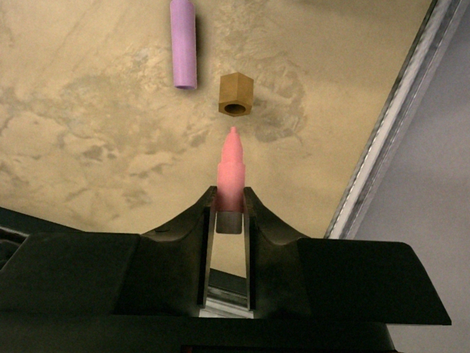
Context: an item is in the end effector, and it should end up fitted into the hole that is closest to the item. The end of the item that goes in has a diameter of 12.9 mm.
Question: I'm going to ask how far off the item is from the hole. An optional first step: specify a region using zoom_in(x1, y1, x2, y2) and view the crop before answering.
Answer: zoom_in(170, 90, 290, 210)
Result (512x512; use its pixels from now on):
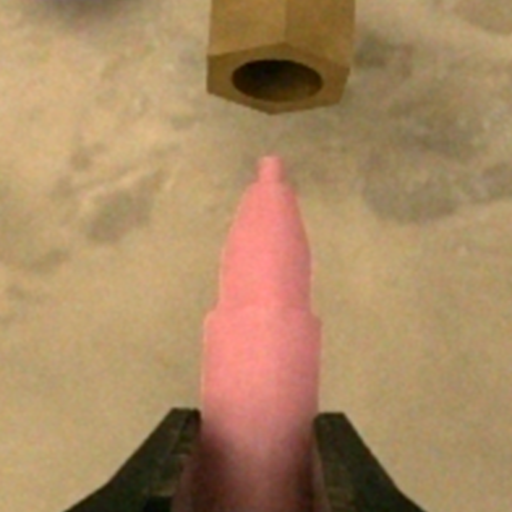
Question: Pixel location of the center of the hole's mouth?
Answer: (276, 81)
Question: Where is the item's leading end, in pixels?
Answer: (272, 156)
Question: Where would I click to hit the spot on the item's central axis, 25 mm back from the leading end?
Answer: (265, 289)
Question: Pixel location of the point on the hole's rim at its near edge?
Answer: (278, 59)
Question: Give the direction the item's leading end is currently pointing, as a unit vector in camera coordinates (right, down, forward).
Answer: [0.04, -0.97, 0.24]
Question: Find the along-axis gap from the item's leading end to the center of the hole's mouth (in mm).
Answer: 16.7
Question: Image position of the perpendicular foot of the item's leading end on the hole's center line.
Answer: (272, 166)
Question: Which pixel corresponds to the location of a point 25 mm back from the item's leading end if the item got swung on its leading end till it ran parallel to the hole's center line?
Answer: (264, 293)
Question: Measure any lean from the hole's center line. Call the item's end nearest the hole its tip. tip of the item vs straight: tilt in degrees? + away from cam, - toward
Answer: +5.4°
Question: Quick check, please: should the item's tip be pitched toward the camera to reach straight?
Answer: Yes
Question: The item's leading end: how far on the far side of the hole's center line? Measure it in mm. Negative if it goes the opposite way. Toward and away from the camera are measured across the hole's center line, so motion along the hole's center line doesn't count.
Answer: -4.8
